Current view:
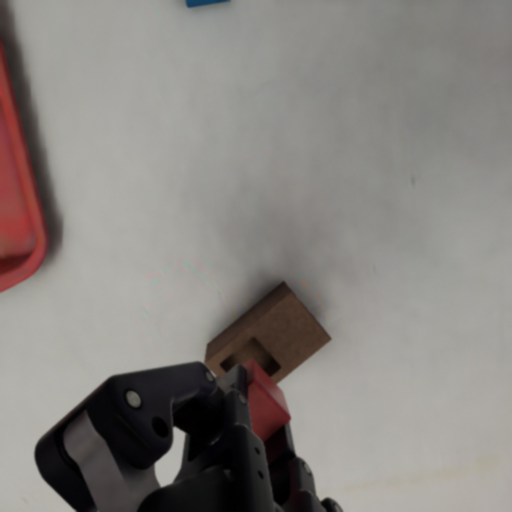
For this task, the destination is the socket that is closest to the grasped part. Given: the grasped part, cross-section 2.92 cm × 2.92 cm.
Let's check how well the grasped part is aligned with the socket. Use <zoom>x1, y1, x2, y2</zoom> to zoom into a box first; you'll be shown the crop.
<zoom>170, 330, 320, 480</zoom>
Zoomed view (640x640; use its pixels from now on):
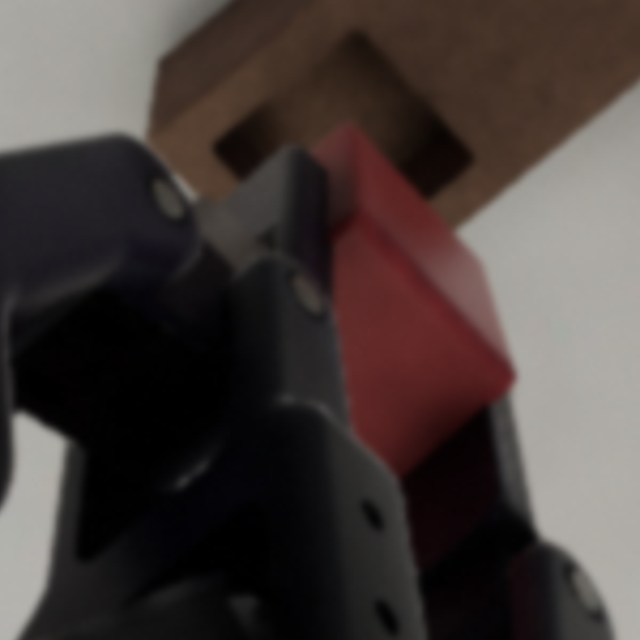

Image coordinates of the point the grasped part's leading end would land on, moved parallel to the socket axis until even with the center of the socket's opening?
(330, 172)

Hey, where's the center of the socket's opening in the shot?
(344, 153)

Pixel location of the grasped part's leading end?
(339, 259)

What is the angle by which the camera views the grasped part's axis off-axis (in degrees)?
26

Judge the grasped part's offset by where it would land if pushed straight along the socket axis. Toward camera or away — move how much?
2.7 mm toward the camera.

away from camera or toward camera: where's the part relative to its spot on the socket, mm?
away from camera, 2.7 mm

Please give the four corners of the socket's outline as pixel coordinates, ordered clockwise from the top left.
(207, 147), (356, 24), (478, 160), (332, 279)

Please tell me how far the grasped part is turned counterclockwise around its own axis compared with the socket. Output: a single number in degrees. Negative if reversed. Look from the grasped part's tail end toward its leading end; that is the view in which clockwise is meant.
+2

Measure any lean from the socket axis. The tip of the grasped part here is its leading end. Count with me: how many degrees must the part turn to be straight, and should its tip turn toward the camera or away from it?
5 degrees, toward the camera.

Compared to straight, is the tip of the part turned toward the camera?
No

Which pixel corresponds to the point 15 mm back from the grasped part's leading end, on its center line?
(344, 316)

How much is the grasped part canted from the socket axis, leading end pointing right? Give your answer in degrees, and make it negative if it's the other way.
+1

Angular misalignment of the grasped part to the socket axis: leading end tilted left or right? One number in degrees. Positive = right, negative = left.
+1

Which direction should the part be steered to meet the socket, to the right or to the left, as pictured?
It should be steered to the right.

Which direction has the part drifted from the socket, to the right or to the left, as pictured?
It has drifted to the left.
